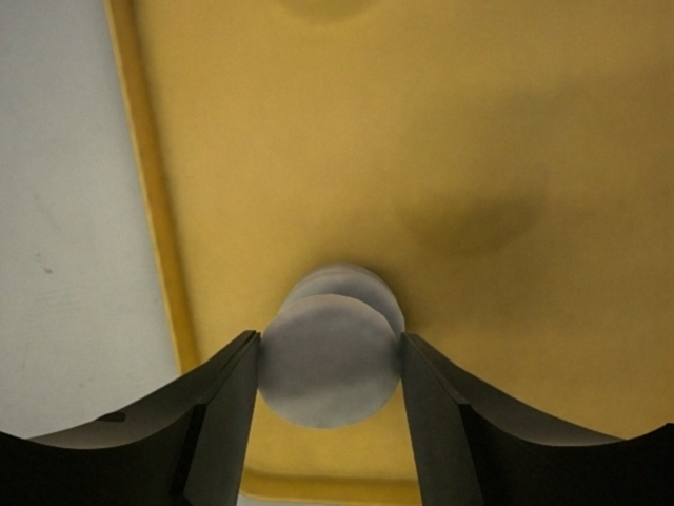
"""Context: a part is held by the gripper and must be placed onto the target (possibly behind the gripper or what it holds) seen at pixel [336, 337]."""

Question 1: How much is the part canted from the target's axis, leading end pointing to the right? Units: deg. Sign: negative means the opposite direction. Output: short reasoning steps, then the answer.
Leading end at [328, 360]
10 mm back along its center line: [329, 377]
If it were straight, that would be at [323, 374]
The difference has a component of 6.9 px to the right
At about 2.91 px/mm, that's 6.9 / 2.91 = 2.4 mm
Its rear end leans asin(2.4 / 10) = 14° that way, so its leading end points to the left
So: -14

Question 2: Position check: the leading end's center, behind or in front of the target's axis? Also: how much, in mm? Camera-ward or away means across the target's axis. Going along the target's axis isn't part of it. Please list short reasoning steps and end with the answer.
Leading end at [328, 360], target at [336, 337]
Gap along the axis ≈ 20.0 mm
Pushed straight on, it lands at [336, 336]
Its miss has a component of 0.8 px toward the viewer
Scale that way ≈ 2.19 px/mm
Offset = 0.8 / 2.19 = 0.4 mm
So: In front, 0.4 mm

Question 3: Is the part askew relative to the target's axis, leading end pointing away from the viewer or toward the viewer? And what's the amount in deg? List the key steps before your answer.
Leading end at [328, 360]
10 mm back along its center line: [329, 377]
If it were straight, that would be at [323, 374]
The difference has a component of 1.6 px away from the viewer
At about 2.56 px/mm, that's 1.6 / 2.56 = 0.6 mm
Its rear end leans asin(0.6 / 10) = 3° that way, so its leading end points toward the viewer
So: Toward, 3°
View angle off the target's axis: 27°
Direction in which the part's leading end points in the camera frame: [-0.06, -0.37, 0.93]
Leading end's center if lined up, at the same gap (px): [327, 361]
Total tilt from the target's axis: 14°
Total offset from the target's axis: 0.4 mm
